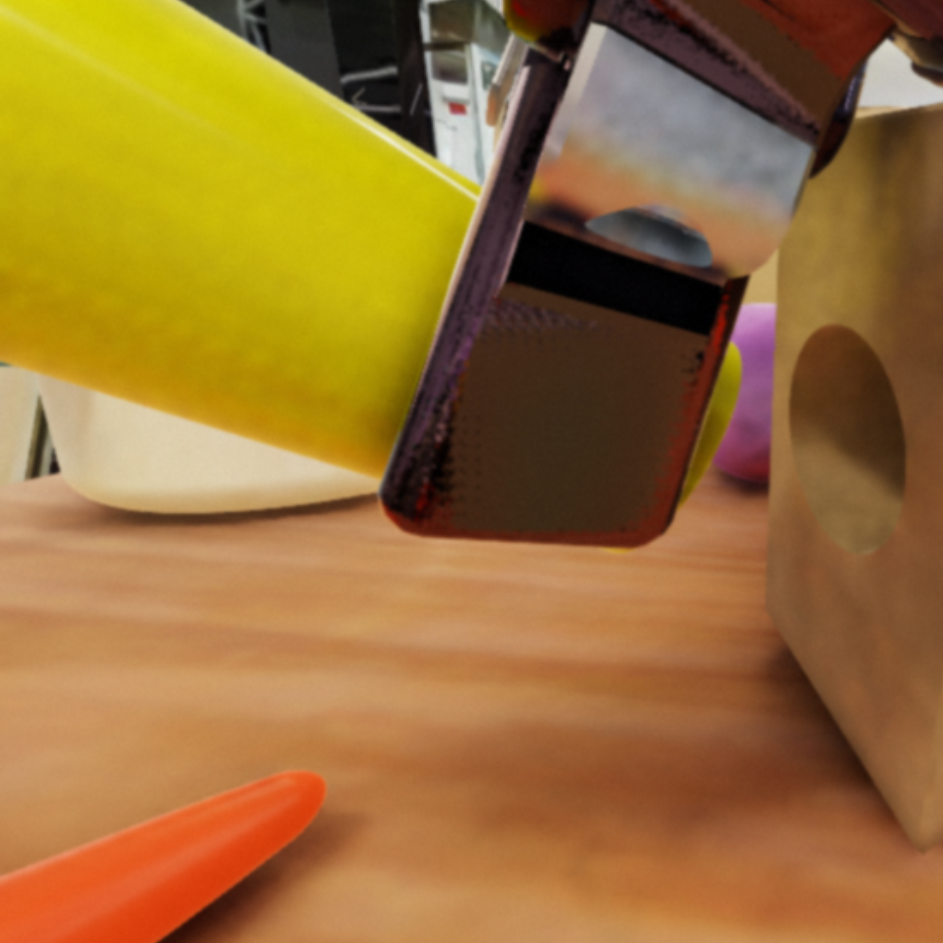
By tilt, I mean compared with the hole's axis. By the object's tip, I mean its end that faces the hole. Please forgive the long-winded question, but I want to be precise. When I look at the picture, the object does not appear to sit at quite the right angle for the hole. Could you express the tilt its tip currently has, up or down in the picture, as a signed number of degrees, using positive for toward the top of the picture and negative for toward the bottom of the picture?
-32°

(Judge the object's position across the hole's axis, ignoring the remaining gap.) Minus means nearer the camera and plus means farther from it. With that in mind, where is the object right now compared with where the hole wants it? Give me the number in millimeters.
+8.7 mm

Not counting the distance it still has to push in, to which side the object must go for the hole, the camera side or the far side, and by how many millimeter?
To the camera side, 8.7 mm.

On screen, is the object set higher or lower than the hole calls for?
higher

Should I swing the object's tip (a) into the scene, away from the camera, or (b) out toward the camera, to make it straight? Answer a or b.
b

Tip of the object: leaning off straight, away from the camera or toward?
Away
